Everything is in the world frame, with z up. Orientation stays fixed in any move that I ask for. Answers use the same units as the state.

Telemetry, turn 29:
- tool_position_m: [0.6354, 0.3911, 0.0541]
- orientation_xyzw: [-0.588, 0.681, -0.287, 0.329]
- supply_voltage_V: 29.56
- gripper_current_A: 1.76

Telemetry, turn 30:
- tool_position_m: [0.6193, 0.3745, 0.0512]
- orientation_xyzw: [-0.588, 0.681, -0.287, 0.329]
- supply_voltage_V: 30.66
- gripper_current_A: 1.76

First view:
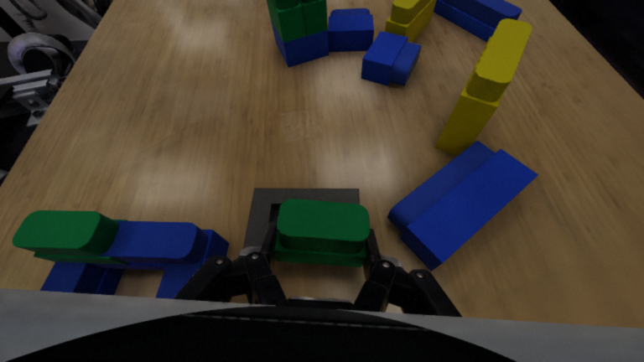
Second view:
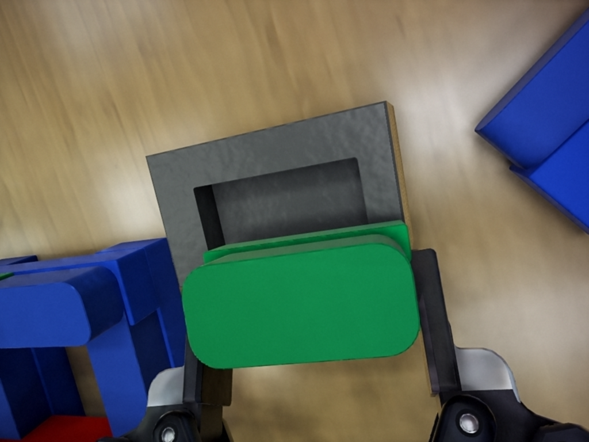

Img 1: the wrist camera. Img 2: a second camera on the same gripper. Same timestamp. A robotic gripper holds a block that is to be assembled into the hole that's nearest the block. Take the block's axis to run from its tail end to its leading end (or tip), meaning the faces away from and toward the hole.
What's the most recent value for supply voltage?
30.66 V
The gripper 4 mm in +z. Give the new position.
[0.6193, 0.3745, 0.0552]
